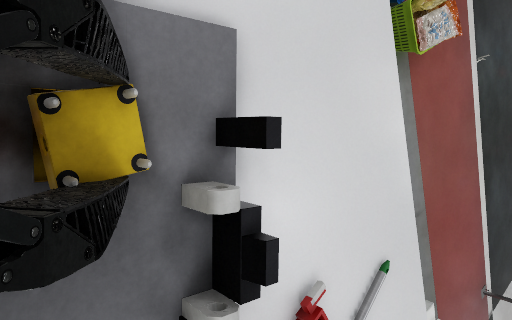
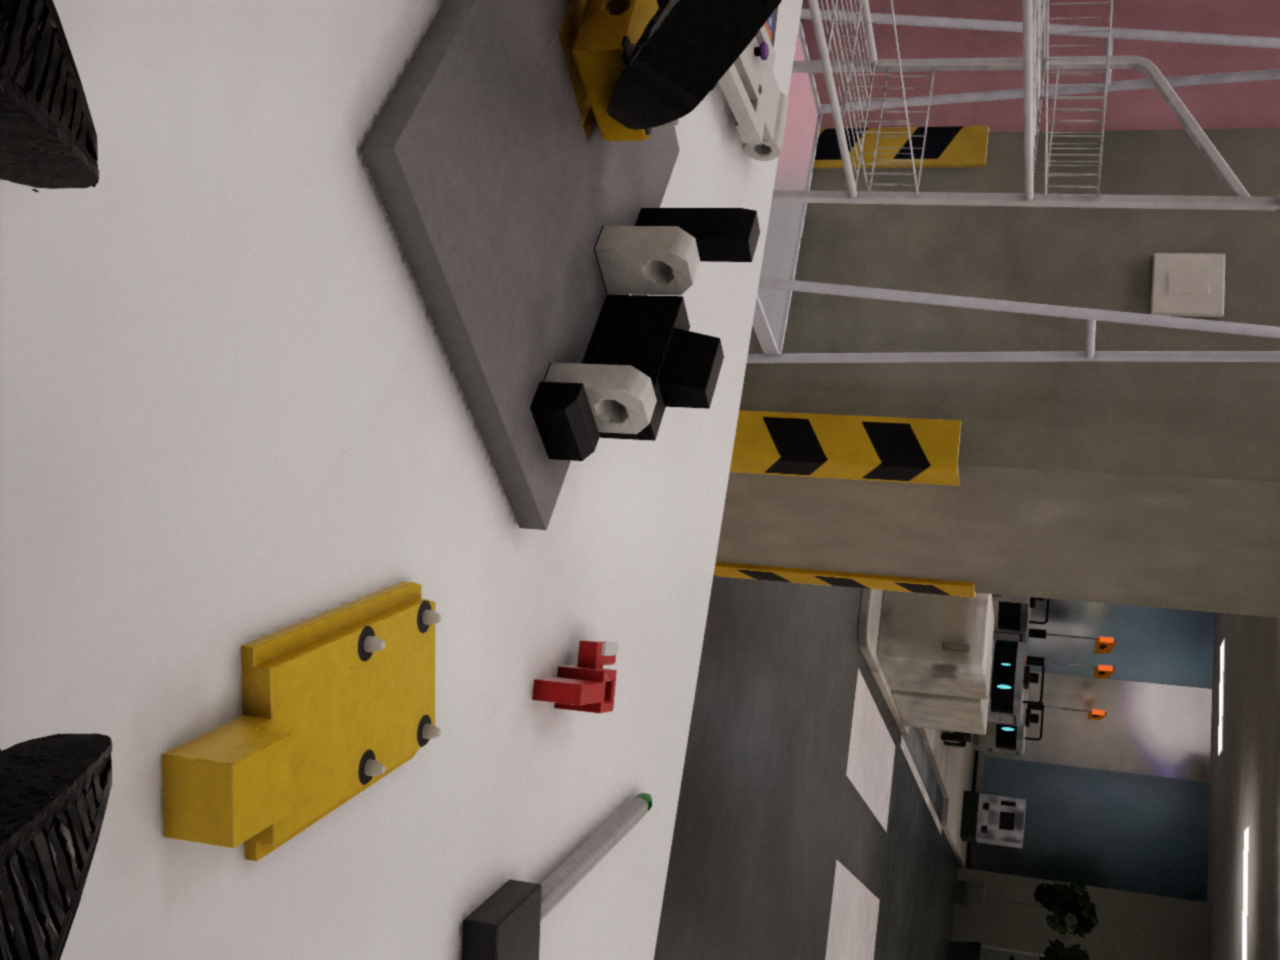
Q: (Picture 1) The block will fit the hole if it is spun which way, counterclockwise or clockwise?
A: clockwise

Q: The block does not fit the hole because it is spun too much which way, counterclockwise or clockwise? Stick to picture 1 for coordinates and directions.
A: counterclockwise

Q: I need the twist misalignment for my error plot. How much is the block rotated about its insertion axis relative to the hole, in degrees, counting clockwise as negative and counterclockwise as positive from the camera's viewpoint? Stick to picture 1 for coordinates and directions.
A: 11°

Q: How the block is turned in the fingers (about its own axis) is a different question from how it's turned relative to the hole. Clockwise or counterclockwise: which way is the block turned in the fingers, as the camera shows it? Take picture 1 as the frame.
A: counterclockwise

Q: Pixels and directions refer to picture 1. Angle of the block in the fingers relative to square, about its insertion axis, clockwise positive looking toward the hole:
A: -12°
